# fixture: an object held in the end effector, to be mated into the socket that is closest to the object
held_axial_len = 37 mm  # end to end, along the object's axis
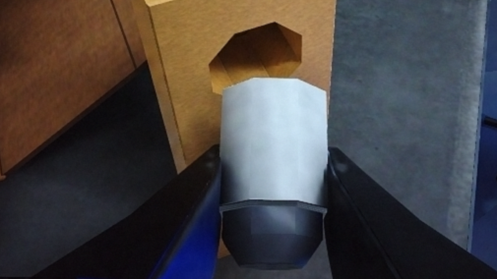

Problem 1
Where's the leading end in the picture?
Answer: [274, 96]

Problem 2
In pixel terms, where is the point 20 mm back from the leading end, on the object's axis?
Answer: [272, 184]

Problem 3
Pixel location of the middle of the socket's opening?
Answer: [257, 63]

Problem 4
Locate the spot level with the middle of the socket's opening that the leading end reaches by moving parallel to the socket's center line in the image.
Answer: [255, 63]

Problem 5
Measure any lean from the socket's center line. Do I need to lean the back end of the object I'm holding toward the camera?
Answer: Yes.

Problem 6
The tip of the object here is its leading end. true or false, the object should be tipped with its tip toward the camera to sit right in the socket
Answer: false

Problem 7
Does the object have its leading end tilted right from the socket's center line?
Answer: Yes

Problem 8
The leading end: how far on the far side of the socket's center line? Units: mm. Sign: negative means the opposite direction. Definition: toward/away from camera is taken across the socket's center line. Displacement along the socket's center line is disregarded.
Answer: -0.3

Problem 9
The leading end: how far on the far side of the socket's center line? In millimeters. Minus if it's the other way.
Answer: -0.3

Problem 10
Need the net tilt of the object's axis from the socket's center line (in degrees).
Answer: 30
